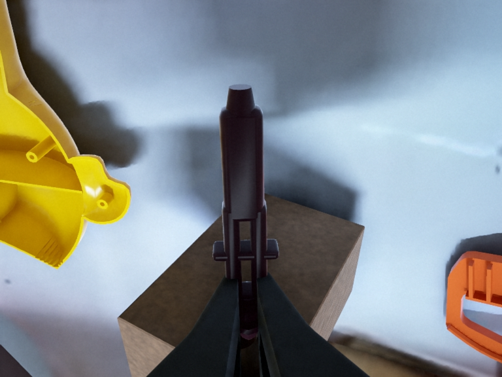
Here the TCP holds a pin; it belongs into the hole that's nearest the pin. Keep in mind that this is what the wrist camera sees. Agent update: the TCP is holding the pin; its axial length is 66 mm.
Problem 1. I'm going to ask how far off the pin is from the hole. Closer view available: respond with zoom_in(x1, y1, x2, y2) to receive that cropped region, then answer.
zoom_in(170, 137, 410, 377)
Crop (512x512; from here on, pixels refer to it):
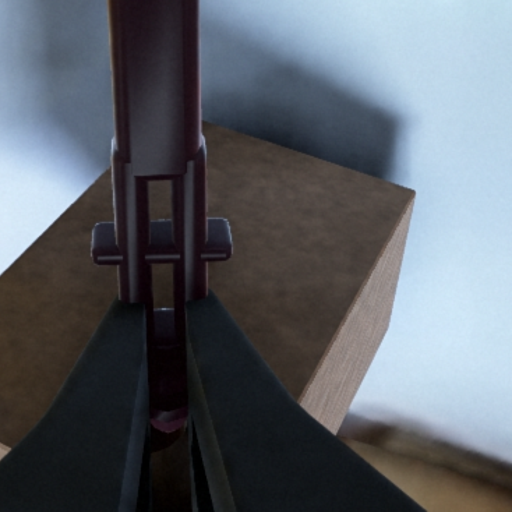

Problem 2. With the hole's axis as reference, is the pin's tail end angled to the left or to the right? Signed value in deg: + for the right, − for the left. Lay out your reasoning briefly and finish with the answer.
Leading end at [167, 425]
50 mm back along its center line: [155, 50]
If it were straight, that would be at [171, 91]
The difference has a component of 15.4 px to the left
At about 10.16 px/mm, that's 15.4 / 10.16 = 1.5 mm
Its tail end leans asin(1.5 / 50) = 2° that way, so its leading end points to the right
Answer: -2

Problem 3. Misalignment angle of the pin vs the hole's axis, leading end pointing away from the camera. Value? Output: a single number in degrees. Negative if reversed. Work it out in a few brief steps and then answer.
If it were straight, the pin would be seen about 37° from end-on
It's seen about 47° from end-on
Its tail end leans 47 - 37 = 10° further from the camera, so its leading end points nearer to the camera
Answer: -10

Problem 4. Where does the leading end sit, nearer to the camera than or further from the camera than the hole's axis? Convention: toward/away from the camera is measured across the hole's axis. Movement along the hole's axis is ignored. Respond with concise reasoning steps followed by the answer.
Leading end at [167, 425], hole at [141, 410]
Gap along the axis ≈ 2.5 mm
Pushed straight in, it lands at [167, 437]
Its miss has a component of 27.2 px nearer to the camera
Scale that way ≈ 6.6 px/mm
Offset = 27.2 / 6.6 = 4.1 mm
Answer: nearer

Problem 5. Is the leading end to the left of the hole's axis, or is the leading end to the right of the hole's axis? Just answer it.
right

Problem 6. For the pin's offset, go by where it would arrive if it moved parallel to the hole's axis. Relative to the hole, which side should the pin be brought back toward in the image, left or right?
Left
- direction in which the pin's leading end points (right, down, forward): [0.02, 0.91, 0.42]
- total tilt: 10°
